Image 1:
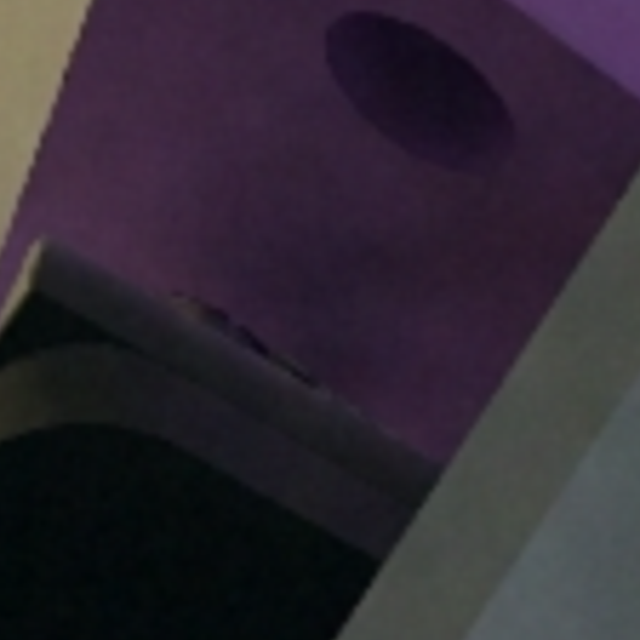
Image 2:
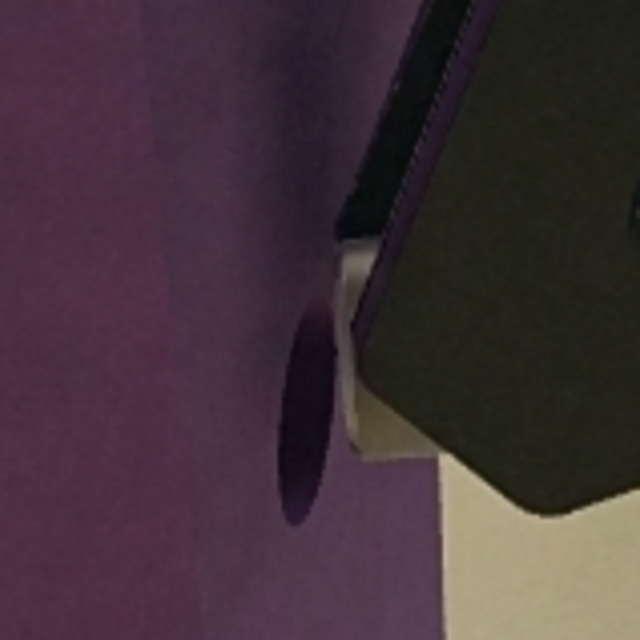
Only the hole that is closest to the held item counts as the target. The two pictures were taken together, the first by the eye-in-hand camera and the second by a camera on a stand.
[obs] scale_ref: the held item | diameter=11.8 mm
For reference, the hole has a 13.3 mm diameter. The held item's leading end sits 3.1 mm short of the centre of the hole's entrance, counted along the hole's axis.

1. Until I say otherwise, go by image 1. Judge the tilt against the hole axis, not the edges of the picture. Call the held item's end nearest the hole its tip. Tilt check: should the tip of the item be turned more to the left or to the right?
right

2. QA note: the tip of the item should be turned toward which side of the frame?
Right

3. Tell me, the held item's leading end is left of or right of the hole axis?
Left

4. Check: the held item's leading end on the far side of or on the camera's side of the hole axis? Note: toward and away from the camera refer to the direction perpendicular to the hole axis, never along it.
Camera's side

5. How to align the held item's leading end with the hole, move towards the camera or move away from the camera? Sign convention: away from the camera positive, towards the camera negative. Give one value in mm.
6.9
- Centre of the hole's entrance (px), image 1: [224, 349]
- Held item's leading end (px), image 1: [188, 329]
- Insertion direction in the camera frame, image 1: [0.57, -0.65, 0.50]
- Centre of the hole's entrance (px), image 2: [308, 411]
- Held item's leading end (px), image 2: [343, 351]
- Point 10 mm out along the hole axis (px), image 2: [487, 431]
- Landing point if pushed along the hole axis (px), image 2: [287, 345]
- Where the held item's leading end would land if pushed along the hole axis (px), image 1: [211, 299]

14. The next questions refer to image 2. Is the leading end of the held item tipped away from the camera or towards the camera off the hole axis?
Towards

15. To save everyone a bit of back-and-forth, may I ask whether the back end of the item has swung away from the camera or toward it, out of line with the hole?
Away
